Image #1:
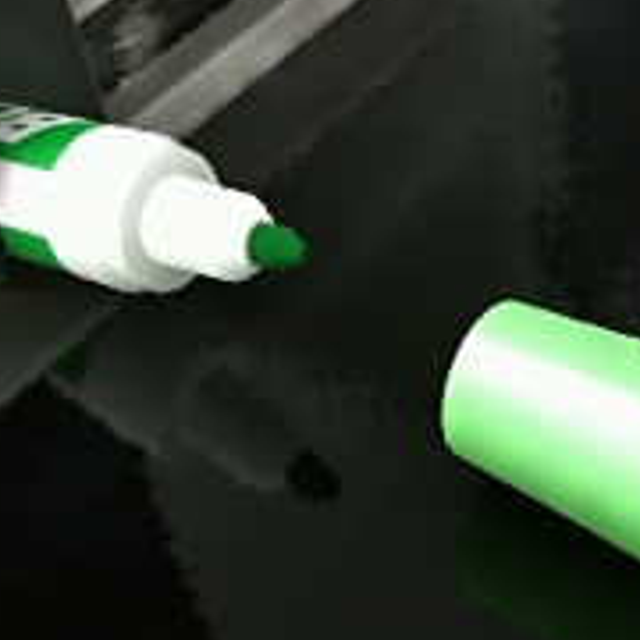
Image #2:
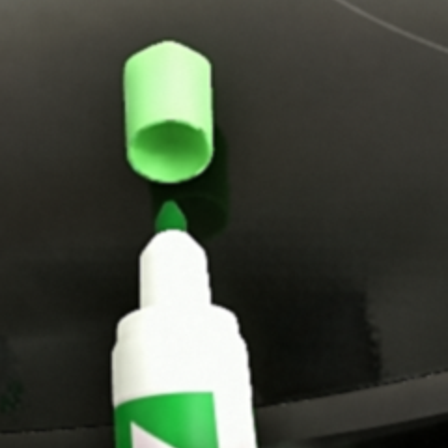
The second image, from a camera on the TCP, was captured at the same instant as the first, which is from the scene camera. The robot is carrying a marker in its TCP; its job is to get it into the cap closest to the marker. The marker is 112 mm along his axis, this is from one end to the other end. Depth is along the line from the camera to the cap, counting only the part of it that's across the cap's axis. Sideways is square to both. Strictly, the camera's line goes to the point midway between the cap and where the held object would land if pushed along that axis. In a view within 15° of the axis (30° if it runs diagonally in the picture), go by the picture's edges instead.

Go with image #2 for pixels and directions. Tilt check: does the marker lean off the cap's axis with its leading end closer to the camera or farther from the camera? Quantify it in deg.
10.9 degrees closer
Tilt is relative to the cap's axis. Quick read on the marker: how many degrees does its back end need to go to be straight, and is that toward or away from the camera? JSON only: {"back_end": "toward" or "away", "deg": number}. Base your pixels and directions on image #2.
{"back_end": "toward", "deg": 10.9}
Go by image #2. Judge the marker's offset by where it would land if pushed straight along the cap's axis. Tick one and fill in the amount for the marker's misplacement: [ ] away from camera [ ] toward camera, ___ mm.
Toward camera, 8 mm
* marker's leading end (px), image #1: (305, 254)
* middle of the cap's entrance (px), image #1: (488, 378)
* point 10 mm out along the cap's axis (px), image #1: (399, 340)
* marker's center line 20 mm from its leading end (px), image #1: (165, 218)
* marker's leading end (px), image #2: (169, 203)
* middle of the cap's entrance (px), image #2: (170, 152)
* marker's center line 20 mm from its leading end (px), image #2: (177, 331)
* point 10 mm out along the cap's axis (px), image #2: (171, 192)
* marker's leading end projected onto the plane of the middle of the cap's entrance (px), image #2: (166, 120)
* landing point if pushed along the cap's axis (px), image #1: (475, 325)
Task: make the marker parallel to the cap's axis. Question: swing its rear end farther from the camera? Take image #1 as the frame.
no
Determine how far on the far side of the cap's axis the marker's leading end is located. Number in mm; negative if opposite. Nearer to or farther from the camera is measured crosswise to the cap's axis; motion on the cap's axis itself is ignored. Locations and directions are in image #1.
-6
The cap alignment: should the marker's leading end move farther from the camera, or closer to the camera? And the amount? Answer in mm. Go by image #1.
6 mm farther
